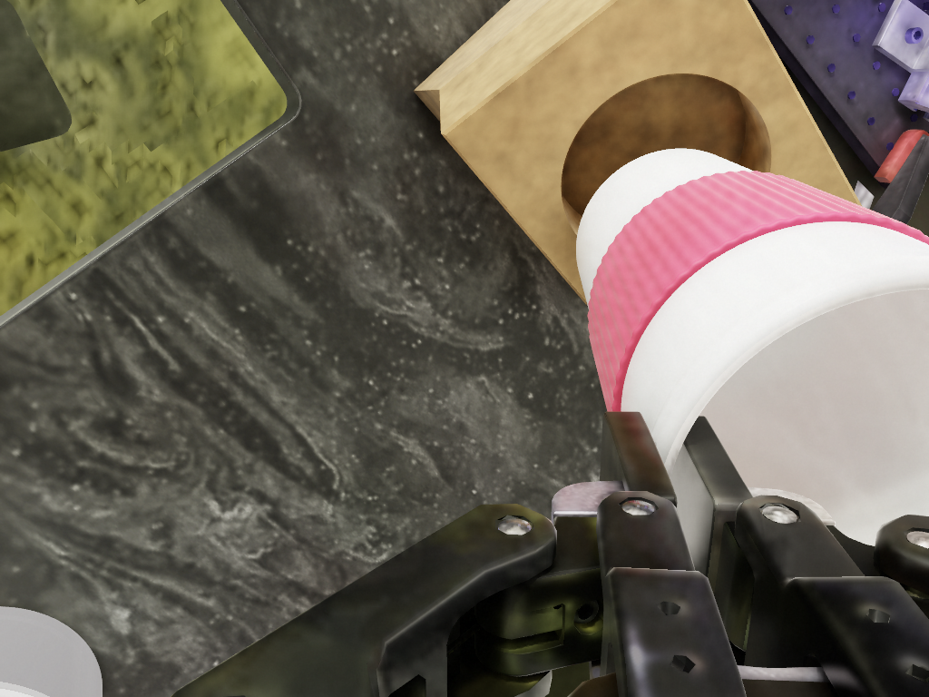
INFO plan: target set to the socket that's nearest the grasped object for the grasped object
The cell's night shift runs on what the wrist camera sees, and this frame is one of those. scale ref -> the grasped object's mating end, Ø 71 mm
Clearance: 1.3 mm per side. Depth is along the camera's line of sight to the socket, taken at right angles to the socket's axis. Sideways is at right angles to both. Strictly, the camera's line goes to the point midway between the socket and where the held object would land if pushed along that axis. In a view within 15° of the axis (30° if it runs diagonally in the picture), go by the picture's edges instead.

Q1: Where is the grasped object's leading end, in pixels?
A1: (668, 242)
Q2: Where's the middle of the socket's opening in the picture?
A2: (665, 178)
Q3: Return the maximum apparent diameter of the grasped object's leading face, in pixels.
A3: 193
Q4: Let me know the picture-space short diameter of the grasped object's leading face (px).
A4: 171
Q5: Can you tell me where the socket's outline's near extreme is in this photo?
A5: (621, 90)
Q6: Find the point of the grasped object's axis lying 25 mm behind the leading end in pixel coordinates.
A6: (687, 264)
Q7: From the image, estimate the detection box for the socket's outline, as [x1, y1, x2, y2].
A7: [561, 74, 771, 268]
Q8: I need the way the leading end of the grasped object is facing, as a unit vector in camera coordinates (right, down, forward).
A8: [-0.03, -0.41, 0.91]
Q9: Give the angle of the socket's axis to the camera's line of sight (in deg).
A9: 28
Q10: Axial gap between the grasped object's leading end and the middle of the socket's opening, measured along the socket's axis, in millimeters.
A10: 7 mm
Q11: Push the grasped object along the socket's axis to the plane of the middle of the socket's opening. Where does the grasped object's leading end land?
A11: (664, 232)
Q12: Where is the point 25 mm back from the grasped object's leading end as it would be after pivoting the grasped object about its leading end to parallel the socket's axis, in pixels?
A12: (686, 277)
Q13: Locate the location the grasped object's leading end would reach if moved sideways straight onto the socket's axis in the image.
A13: (670, 187)
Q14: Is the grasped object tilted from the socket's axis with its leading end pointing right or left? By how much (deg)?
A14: 6° left
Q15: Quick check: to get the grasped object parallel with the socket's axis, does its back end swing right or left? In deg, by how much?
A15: 6° left
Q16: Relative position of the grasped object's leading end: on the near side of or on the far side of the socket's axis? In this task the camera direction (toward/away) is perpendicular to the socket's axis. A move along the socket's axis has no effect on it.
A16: Far side
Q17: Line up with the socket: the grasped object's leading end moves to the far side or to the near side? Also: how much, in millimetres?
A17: 19 mm to the near side
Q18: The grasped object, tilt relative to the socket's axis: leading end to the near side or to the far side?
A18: Far side
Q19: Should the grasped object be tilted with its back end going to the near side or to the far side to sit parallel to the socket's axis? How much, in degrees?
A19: 10° to the far side
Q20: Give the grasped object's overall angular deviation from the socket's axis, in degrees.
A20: 11
